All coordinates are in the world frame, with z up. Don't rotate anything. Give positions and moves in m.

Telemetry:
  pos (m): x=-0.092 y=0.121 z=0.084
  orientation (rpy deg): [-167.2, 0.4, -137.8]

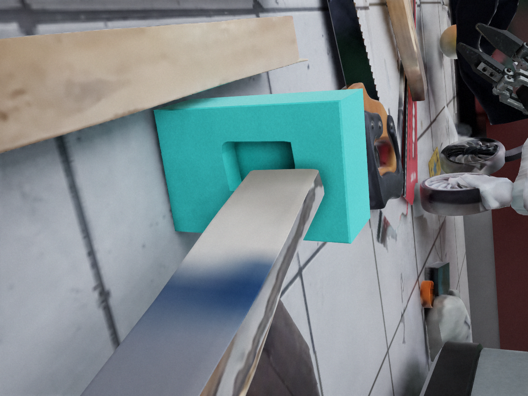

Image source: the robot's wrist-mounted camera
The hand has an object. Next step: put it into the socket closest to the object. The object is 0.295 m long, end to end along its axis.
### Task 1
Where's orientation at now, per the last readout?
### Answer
[-167.2, 0.4, -137.8]

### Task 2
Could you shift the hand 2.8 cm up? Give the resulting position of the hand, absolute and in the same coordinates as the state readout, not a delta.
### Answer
x=-0.092 y=0.121 z=0.112
